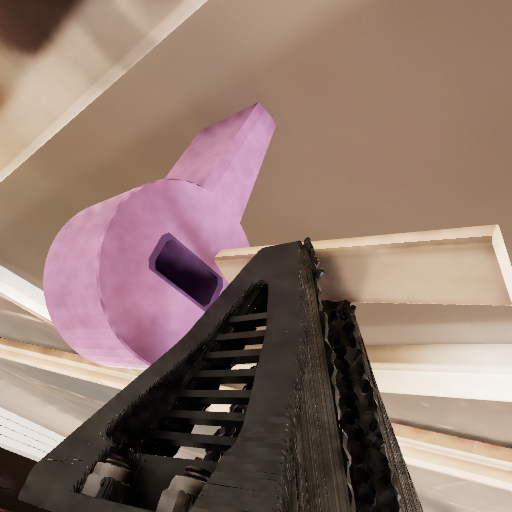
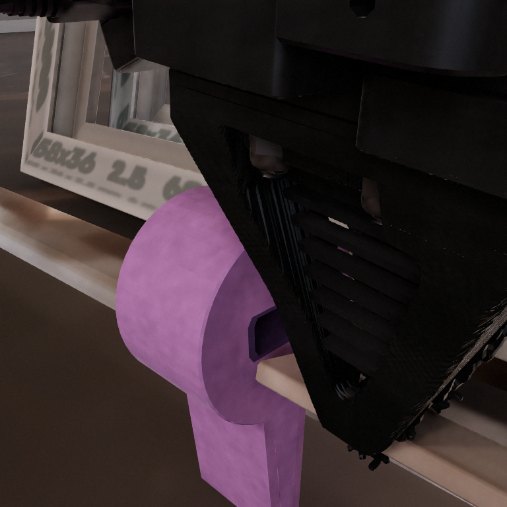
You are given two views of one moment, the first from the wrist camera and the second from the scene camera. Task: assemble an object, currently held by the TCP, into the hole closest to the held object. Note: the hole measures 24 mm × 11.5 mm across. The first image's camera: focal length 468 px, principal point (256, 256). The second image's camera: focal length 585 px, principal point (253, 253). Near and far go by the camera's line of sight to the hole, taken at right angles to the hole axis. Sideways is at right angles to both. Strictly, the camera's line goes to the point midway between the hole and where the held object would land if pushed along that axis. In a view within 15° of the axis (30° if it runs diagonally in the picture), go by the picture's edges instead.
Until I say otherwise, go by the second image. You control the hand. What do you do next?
Swing the object's tail end 4° away from the viewer, pivoting on its leading end. Turn it 15° anticlockwise, as seen from its tail end. Move the object 11 mm toward the top of the picture and 4 mm away from the viewer. Then guide it straight in.

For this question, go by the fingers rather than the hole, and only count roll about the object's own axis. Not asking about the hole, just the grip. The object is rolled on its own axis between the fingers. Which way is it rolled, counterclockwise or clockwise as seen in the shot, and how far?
Clockwise, 16°

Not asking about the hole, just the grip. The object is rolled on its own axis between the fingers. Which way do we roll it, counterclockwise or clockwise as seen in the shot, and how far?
Counterclockwise, 16°
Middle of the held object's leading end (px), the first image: (232, 275)
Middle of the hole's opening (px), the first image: (188, 273)
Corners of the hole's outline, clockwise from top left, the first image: (168, 236), (220, 279), (206, 309), (152, 266)
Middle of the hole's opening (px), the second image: (286, 321)
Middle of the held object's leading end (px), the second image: (282, 365)
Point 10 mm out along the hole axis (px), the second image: (314, 335)
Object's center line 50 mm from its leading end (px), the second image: (461, 459)
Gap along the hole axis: 8 mm
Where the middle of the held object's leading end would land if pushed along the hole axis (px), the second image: (260, 353)
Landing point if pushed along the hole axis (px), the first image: (216, 277)
